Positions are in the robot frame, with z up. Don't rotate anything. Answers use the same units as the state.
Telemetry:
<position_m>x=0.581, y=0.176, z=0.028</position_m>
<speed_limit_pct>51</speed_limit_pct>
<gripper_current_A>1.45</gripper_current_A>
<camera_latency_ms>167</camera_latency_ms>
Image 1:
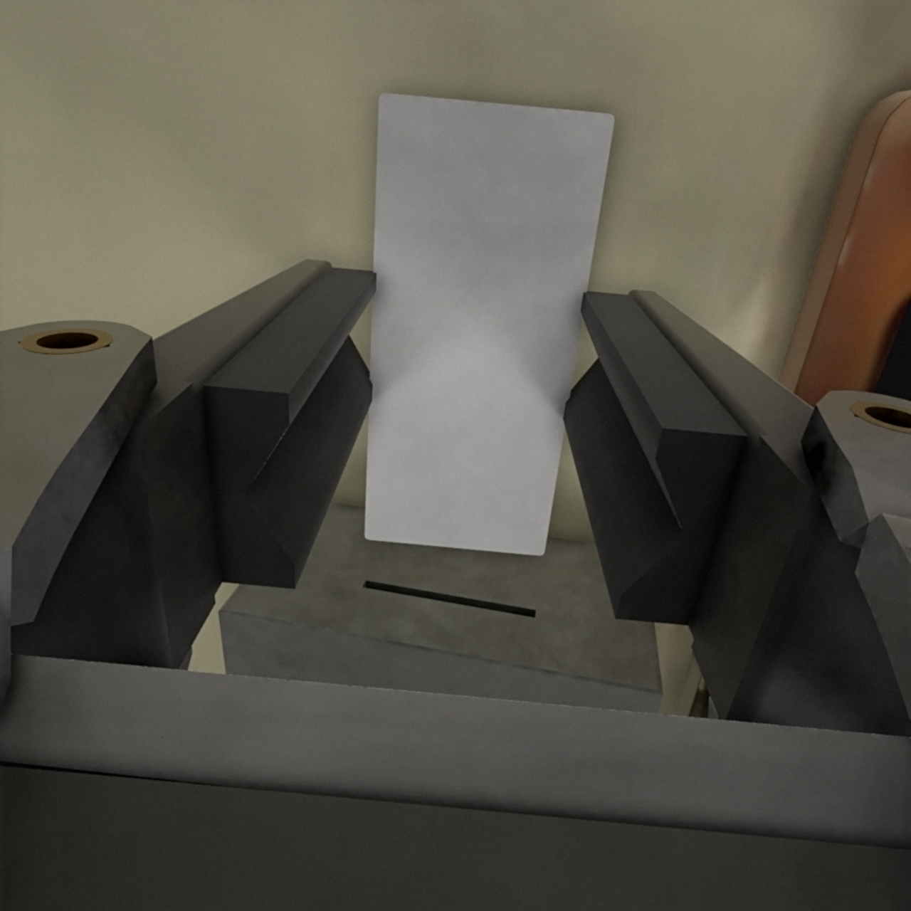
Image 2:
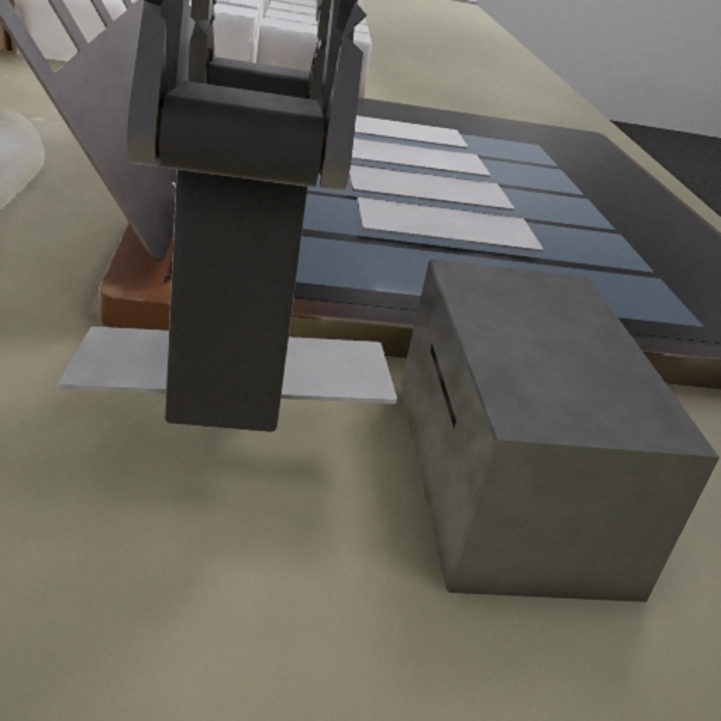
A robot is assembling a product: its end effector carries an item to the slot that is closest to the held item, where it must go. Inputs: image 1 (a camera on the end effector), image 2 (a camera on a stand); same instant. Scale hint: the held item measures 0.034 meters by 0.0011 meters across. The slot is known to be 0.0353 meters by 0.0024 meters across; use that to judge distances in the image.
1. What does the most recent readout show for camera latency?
167 ms
